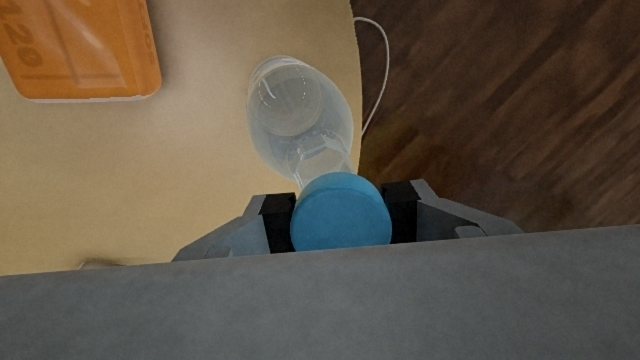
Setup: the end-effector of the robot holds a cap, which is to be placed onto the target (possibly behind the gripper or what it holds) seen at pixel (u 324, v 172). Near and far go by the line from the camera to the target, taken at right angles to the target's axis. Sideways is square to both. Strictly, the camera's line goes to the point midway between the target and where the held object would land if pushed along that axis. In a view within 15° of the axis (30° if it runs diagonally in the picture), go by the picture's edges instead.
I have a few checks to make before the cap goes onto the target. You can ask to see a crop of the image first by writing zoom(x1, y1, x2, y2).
zoom(230, 110, 420, 300)
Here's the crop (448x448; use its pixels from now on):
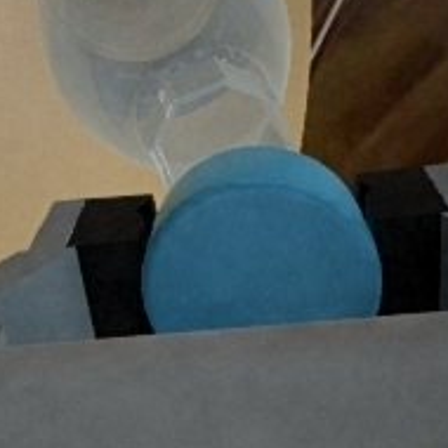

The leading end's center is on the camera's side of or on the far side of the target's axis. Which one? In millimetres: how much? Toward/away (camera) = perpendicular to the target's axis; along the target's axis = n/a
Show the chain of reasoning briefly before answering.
Leading end at (258, 243), target at (223, 148)
Gap along the axis ≈ 23.7 mm
Pushed straight on, it lands at (223, 173)
Its miss has a component of 22.4 px away from the camera
Scale that way ≈ 5.01 px/mm
Offset = 22.4 / 5.01 = 4.5 mm
=> far side, 4.5 mm

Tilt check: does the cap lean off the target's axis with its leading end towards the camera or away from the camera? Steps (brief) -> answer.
Leading end at (258, 243)
10 mm back along its center line: (259, 274)
If it were straight, that would be at (277, 283)
The difference has a component of 13.3 px towards the camera
At about 5.93 px/mm, that's 13.3 / 5.93 = 2.2 mm
Its tail end leans asin(2.2 / 10) = 13° that way, so its leading end points away from the camera
=> away

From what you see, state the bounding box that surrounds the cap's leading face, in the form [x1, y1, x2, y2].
[153, 142, 363, 335]

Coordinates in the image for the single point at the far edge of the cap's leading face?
(297, 329)

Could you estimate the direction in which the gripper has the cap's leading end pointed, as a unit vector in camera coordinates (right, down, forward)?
[0.04, -0.31, 0.95]

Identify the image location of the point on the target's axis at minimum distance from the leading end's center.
(258, 215)
